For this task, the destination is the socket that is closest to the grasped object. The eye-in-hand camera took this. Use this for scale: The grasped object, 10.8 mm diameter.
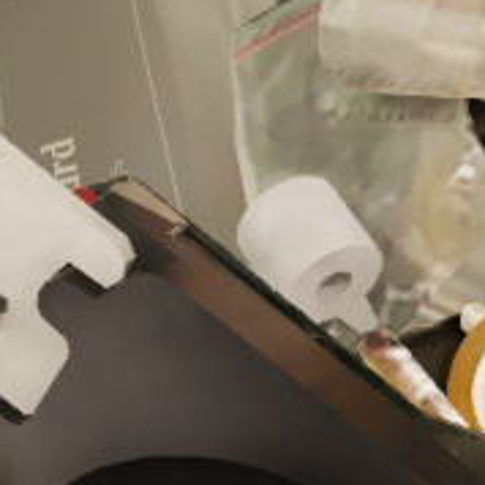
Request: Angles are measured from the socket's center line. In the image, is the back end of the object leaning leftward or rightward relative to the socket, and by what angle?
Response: Rightward, 4°

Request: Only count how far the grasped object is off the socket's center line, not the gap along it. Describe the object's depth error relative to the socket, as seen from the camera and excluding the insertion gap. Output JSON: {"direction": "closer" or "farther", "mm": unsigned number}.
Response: {"direction": "closer", "mm": 7}
